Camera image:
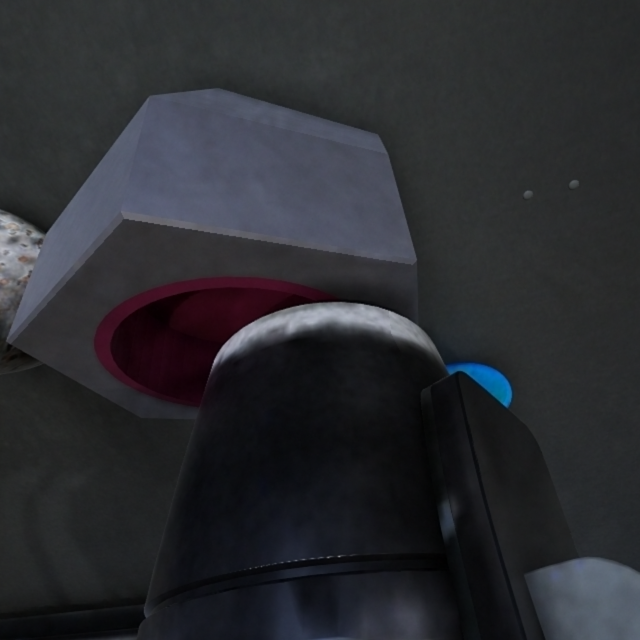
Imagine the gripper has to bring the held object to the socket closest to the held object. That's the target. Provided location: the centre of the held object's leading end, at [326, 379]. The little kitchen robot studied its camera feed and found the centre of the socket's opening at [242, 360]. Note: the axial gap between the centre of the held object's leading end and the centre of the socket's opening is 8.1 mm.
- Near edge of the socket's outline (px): [227, 287]
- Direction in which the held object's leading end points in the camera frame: [-0.05, -0.73, 0.68]
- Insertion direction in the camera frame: [-0.08, -0.84, 0.54]
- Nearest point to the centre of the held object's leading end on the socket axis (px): [242, 392]
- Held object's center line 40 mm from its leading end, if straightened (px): [346, 591]
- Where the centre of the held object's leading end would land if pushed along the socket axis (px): [323, 348]

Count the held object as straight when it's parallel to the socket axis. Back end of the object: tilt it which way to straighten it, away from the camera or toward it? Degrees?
Away from the camera, 10°

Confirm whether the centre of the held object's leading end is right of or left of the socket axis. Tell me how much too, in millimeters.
Right, 19 mm

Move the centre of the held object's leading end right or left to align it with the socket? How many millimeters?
Left, 19 mm

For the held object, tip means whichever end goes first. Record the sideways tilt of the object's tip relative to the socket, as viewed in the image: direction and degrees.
Right, 2°

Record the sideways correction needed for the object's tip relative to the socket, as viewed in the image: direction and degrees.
Left, 2°

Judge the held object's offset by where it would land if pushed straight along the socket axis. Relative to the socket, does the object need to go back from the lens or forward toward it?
Back from the lens, 4 mm.

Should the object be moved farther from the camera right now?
Yes
